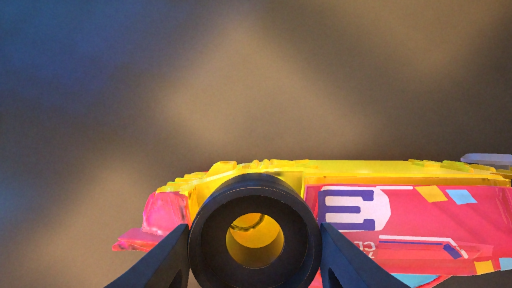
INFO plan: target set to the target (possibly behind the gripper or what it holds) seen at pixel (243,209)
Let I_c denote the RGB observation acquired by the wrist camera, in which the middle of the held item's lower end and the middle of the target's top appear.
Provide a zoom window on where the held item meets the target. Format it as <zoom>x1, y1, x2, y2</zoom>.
<zoom>180, 98, 370, 288</zoom>
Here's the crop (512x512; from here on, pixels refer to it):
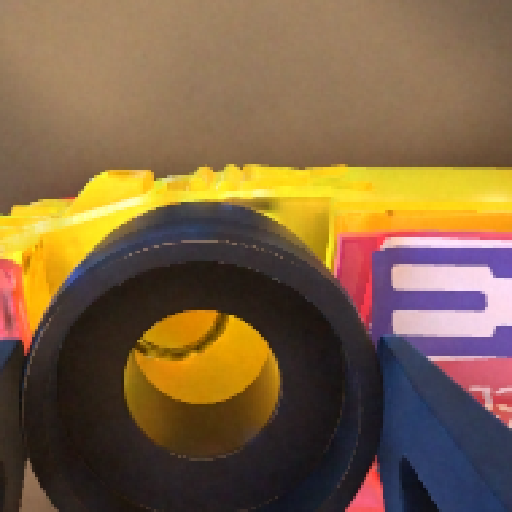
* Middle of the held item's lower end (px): (201, 338)
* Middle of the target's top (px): (170, 301)
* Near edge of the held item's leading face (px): (244, 205)
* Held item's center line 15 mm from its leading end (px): (201, 384)
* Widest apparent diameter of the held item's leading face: 285 px
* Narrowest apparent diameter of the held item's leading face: 269 px
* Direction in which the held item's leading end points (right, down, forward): [-0.01, -0.15, 0.99]
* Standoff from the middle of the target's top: 4.3 mm
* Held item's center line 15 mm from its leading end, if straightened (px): (194, 371)
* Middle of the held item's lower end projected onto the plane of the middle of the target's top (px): (203, 330)

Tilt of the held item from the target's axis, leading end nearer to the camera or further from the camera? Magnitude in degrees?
Nearer, 5.5°

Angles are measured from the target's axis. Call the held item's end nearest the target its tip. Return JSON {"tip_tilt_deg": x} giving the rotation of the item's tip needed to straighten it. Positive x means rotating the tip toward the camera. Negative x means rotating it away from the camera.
{"tip_tilt_deg": -5.5}

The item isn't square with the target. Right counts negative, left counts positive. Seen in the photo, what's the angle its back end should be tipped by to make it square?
5.7°

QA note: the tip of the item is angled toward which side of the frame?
Left

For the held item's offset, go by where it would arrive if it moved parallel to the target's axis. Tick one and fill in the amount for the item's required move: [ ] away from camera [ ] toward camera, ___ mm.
Toward camera, 2.9 mm
